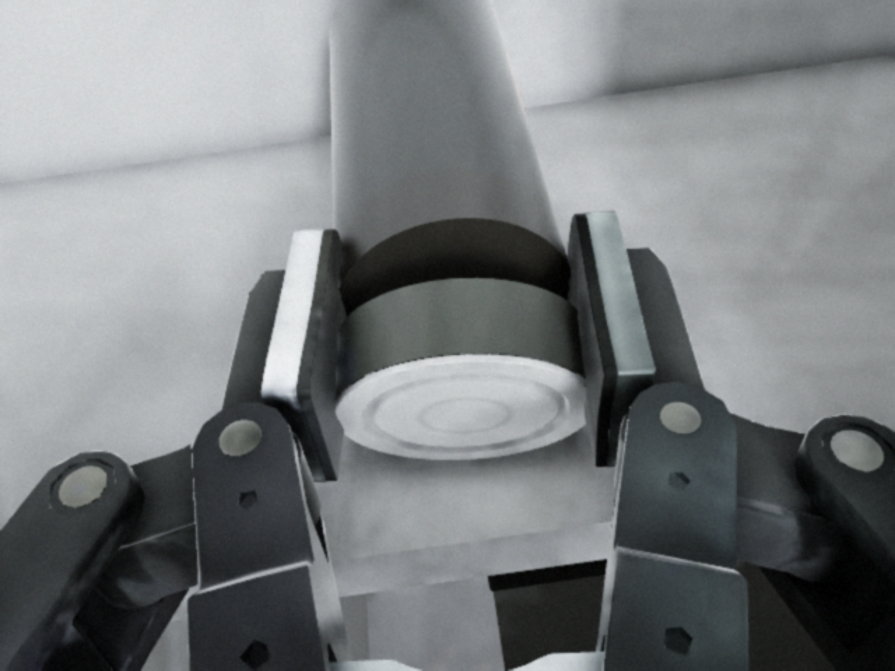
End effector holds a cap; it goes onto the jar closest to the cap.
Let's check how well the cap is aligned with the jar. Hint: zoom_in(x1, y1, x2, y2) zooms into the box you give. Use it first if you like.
zoom_in(140, 50, 640, 550)
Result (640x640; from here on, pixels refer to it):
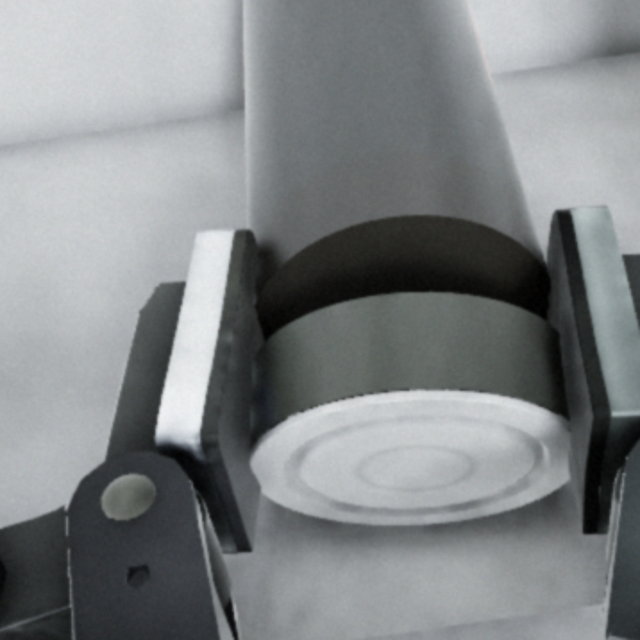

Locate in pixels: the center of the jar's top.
(403, 331)

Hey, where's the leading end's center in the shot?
(411, 376)

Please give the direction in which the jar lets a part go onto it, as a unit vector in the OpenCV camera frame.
[-0.11, -0.77, 0.63]

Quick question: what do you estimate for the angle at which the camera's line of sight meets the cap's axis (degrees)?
63

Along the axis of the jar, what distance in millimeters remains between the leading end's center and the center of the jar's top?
7.2 mm

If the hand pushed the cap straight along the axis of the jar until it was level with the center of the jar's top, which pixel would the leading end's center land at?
(404, 334)

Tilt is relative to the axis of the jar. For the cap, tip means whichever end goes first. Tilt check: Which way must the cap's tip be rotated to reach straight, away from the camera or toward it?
The tip must be rotated 11° away from the camera.

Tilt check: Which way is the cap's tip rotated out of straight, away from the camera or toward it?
The tip is rotated 11° toward the camera.

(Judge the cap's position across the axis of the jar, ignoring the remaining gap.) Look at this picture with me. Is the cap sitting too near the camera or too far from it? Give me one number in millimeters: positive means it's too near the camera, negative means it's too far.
-0.7 mm

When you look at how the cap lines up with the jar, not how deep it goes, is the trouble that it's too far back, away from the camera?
Yes

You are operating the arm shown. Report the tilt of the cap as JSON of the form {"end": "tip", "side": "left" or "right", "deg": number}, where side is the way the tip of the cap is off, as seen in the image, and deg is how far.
{"end": "tip", "side": "right", "deg": 5}

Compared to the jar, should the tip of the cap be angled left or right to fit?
Left.
